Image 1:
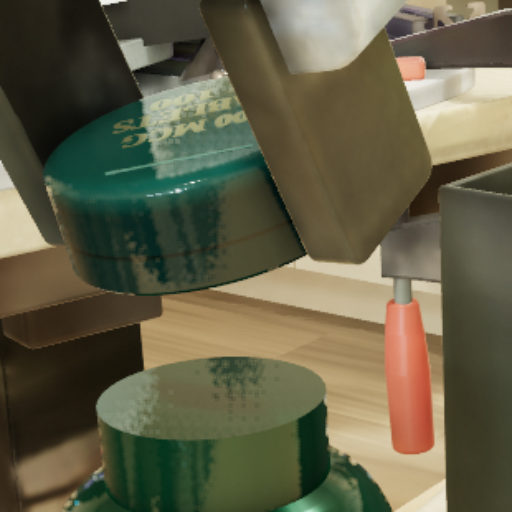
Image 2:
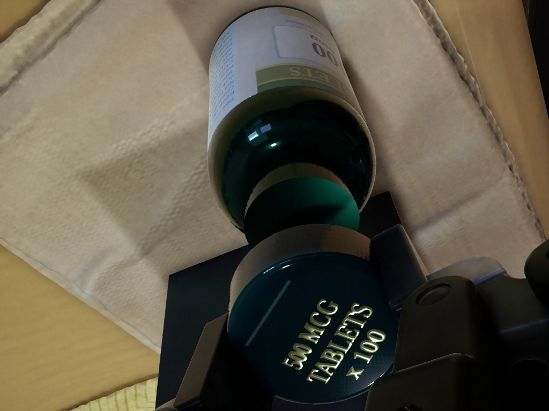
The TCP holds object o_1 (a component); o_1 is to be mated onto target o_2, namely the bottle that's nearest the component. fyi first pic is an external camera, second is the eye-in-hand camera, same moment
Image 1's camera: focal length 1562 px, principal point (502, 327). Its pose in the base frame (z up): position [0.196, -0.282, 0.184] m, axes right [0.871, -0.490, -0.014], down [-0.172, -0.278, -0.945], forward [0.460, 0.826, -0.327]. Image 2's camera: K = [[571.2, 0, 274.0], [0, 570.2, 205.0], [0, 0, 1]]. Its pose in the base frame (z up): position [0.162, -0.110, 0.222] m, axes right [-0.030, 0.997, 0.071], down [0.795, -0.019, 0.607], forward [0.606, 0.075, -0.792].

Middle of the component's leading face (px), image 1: (223, 225)
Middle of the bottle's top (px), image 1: (212, 395)
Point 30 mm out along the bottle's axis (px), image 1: (195, 177)
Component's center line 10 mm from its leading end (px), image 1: (202, 154)
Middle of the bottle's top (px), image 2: (301, 224)
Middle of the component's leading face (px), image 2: (314, 298)
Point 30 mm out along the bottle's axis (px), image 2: (316, 311)
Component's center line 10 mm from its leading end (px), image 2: (318, 324)
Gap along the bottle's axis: 23 mm
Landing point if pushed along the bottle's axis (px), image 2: (303, 235)
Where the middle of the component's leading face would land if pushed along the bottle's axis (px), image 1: (236, 389)
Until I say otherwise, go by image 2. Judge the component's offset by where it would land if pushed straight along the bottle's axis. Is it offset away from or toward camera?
Away
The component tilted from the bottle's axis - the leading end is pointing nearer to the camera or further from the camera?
Further
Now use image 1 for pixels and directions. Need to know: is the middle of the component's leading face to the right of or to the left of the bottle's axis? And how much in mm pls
3 mm right
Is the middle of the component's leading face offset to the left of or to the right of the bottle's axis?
Right
